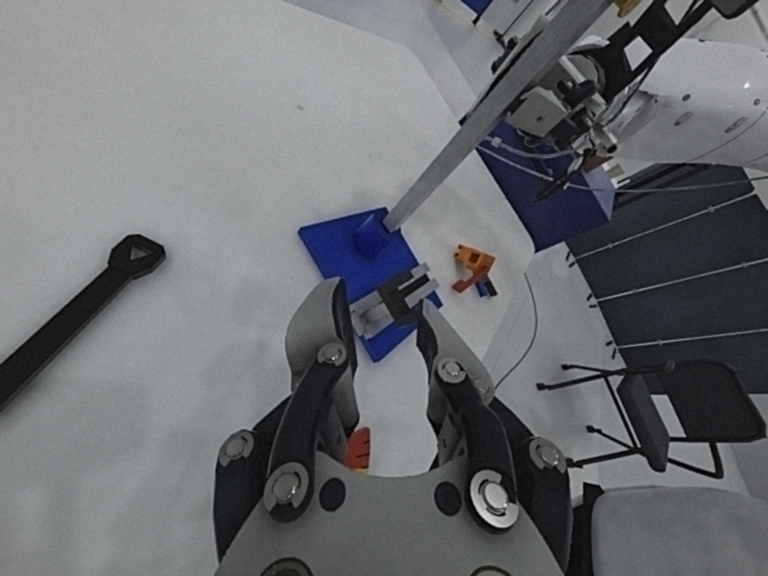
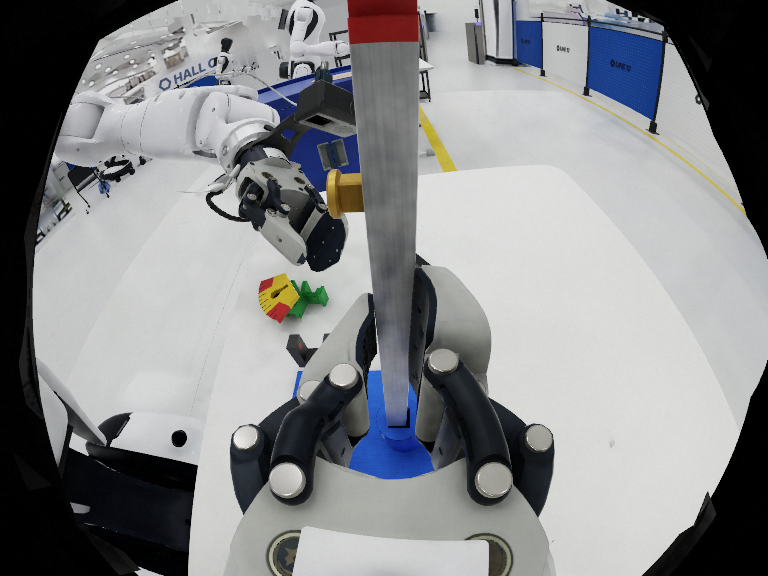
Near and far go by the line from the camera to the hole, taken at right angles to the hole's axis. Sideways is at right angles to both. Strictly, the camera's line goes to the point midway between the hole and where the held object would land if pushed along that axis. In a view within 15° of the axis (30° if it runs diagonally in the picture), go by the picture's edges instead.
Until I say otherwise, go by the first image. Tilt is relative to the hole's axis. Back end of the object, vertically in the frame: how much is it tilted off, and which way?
6°, up

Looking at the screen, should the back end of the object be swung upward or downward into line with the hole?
downward

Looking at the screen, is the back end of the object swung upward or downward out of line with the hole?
upward

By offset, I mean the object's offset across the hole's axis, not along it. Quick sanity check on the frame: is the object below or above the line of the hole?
Below
